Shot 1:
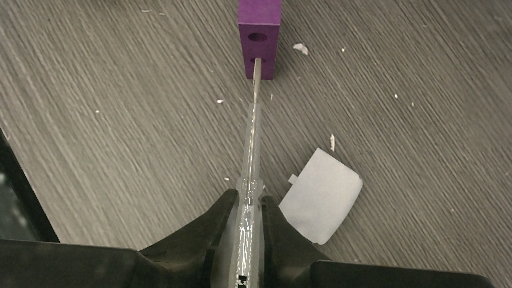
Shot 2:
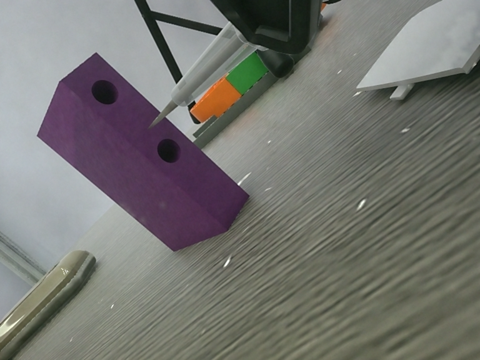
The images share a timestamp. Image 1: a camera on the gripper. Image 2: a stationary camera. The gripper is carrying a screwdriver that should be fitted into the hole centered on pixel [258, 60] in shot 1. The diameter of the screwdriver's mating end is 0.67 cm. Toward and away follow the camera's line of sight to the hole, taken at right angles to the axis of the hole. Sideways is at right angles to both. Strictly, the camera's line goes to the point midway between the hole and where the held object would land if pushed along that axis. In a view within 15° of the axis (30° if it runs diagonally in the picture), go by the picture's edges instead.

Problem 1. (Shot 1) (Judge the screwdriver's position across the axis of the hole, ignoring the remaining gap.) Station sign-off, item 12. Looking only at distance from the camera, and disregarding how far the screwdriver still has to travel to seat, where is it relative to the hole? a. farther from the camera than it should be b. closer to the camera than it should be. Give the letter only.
b
